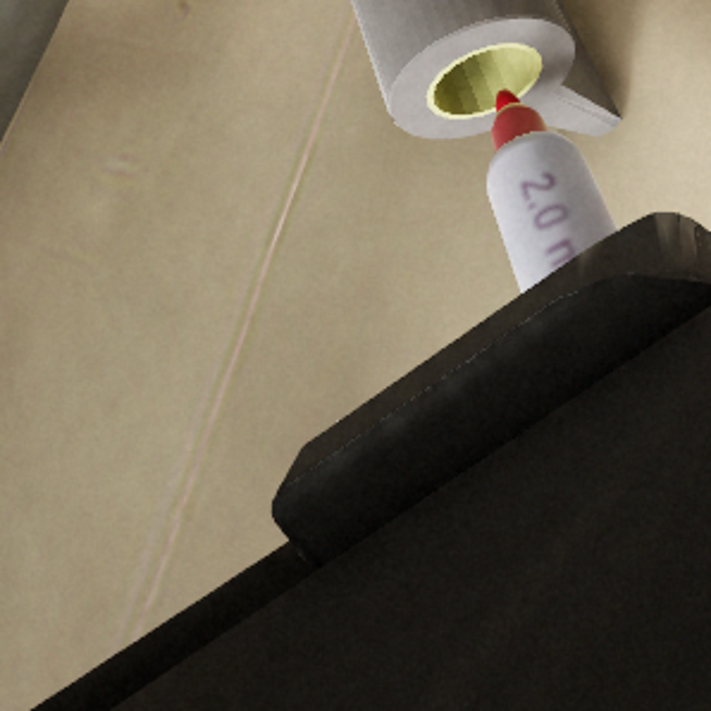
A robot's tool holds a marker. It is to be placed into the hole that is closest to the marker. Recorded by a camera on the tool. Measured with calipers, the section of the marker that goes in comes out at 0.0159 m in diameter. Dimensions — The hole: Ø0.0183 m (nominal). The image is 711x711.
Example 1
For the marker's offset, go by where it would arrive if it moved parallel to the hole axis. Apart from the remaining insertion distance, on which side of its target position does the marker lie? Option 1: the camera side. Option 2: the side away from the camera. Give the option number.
2

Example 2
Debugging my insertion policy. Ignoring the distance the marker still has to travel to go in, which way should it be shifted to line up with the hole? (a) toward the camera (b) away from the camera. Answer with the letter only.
a

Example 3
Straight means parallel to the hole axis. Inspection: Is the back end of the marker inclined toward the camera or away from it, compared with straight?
The back end is inclined 15° toward the camera.

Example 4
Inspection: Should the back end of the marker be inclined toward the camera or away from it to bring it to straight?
The back end should be inclined 15° away from the camera.

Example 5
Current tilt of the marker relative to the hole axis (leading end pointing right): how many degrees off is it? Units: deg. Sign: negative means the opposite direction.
1
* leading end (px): [502, 92]
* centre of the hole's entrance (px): [485, 82]
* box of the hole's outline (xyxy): [433, 47, 536, 115]
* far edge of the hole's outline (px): [496, 107]
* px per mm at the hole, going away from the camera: 3.1
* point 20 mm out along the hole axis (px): [528, 183]

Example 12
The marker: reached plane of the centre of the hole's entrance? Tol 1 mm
yes
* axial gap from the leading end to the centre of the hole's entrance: 0.3 mm
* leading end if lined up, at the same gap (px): [486, 84]
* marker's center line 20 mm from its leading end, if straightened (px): [545, 191]
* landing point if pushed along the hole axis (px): [502, 91]
